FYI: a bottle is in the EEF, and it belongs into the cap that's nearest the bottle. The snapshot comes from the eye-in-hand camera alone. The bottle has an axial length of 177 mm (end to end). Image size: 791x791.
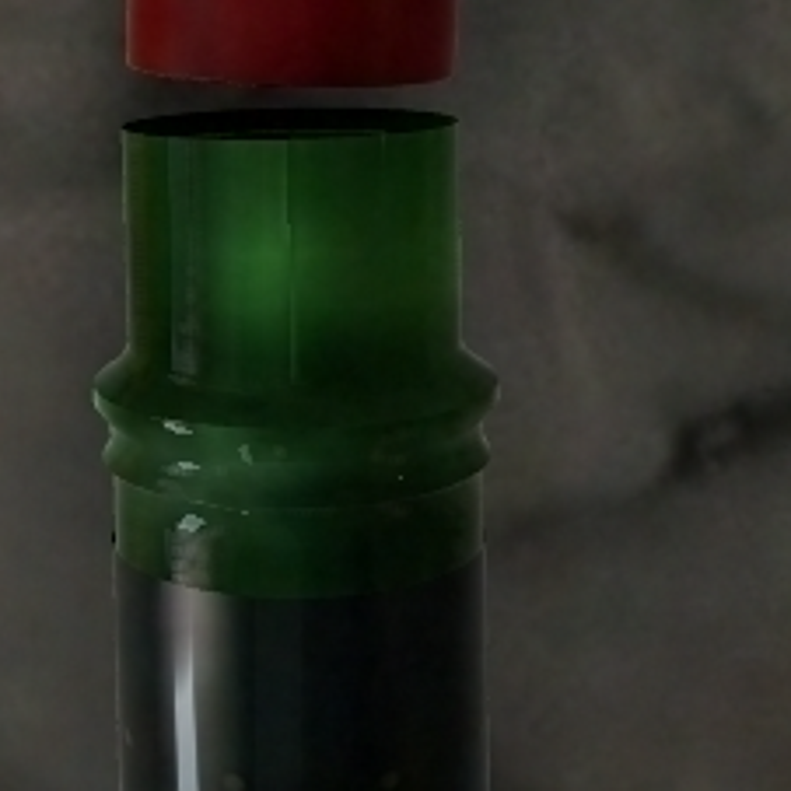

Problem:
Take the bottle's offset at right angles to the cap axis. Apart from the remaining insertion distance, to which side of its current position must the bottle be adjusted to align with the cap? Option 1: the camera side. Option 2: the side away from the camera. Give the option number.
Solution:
2

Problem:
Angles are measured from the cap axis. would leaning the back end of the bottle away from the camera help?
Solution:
yes

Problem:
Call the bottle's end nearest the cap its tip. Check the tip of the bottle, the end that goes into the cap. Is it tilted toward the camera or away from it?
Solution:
Away from it

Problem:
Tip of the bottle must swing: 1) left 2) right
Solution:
2

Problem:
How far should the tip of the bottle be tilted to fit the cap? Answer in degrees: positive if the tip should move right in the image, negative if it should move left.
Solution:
+3°

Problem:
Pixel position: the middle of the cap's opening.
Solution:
(290, 67)

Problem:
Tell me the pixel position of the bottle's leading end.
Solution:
(289, 122)

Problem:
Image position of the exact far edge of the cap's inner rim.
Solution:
(290, 50)

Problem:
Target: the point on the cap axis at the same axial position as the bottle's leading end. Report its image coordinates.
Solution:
(288, 104)

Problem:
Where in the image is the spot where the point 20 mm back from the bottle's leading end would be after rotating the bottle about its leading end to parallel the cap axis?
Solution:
(279, 413)

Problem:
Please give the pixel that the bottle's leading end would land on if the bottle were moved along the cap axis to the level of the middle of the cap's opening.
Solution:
(290, 82)
